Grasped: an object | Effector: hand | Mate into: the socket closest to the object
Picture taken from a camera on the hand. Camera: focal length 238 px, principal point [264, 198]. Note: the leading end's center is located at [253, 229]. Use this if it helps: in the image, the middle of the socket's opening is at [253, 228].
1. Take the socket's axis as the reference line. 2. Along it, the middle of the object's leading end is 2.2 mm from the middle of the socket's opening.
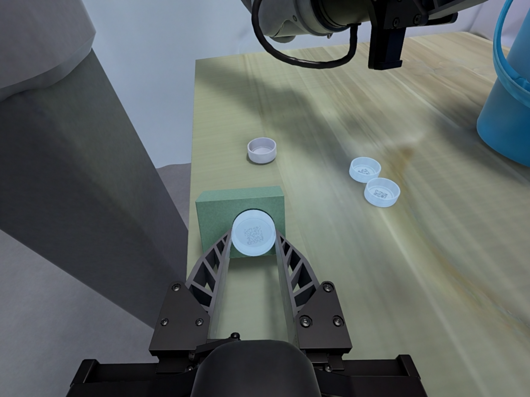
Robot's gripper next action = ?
It's lined up and straight, so push it straight in.
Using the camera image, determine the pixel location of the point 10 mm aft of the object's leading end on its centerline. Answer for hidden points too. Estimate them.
[253, 235]
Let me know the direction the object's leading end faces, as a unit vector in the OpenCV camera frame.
[-0.04, -0.28, 0.96]
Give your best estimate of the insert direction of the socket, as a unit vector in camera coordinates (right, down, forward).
[-0.05, -0.29, 0.96]
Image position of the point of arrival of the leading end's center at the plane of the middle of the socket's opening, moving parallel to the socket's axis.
[253, 228]
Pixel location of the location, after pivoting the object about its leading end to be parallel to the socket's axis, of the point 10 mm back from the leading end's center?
[253, 235]
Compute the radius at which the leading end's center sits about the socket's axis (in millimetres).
0 mm
